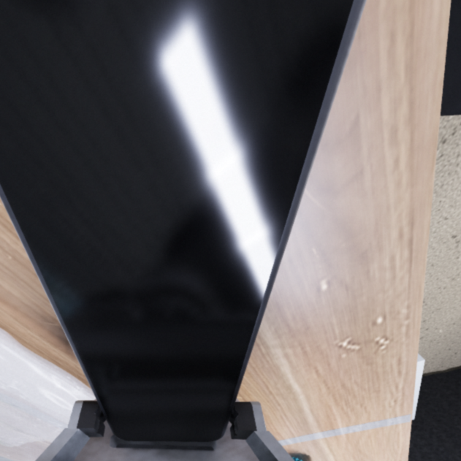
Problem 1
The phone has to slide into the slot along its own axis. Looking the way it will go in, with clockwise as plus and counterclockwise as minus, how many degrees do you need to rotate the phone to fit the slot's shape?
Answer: +2°
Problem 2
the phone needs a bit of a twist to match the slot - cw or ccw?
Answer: cw
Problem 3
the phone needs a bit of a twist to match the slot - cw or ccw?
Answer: cw
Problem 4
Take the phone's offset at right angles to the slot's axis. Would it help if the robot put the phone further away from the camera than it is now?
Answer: No
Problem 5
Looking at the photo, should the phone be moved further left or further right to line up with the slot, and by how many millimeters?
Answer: Further left, 5.1 mm
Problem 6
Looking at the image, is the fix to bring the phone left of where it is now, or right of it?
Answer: The fix is to bring it left.
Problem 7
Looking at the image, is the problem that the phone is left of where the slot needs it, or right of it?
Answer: It's right of it.
